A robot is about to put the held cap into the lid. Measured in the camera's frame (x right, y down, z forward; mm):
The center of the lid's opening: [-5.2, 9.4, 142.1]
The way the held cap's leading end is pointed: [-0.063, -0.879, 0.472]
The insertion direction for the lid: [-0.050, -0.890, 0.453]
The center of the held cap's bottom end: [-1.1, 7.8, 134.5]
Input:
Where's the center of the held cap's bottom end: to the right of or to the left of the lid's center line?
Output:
right

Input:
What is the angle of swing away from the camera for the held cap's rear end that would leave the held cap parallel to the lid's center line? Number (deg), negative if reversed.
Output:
1

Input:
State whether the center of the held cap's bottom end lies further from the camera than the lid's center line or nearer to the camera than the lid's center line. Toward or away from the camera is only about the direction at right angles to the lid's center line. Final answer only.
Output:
nearer

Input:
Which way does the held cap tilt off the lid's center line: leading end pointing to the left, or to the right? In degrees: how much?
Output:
left, 1 deg
